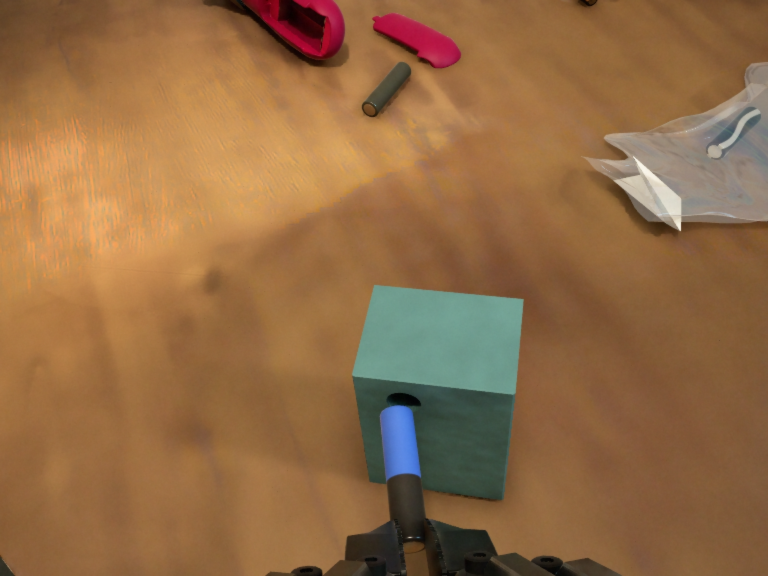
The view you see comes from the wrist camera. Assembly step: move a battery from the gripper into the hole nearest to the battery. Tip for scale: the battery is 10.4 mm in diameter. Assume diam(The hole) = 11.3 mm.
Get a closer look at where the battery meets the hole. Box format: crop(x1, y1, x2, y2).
crop(320, 350, 520, 550)
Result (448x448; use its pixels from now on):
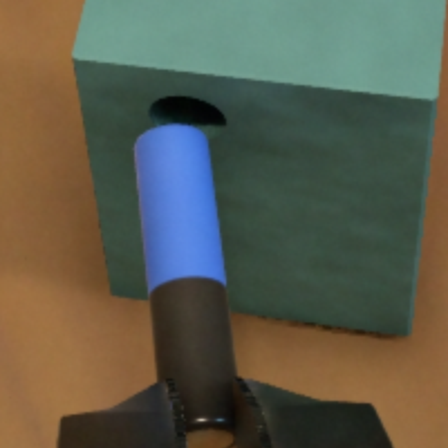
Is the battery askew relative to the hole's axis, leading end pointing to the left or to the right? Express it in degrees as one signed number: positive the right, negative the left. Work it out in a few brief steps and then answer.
Leading end at [169, 136]
30 mm back along its center line: [192, 335]
If it were straight, that would be at [131, 332]
The difference has a component of 60.7 px to the right
At about 7.74 px/mm, that's 60.7 / 7.74 = 7.8 mm
Its back end leans asin(7.8 / 30) = 15° that way, so its leading end points to the left
So: -15
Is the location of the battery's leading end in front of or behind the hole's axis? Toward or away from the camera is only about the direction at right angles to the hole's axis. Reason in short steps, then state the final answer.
Leading end at [169, 136], hole at [187, 118]
Gap along the axis ≈ 5.0 mm
Pushed straight in, it lands at [175, 106]
Its miss has a component of 9.4 px toward the viewer
Scale that way ≈ 3.74 px/mm
Offset = 9.4 / 3.74 = 2.5 mm
So: In front
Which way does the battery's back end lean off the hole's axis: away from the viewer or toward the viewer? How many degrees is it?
Toward, 1°
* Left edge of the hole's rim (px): [148, 110]
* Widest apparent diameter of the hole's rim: 79 px
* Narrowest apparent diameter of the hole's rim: 42 px
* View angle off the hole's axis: 58°
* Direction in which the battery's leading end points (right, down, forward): [-0.09, -0.76, 0.65]
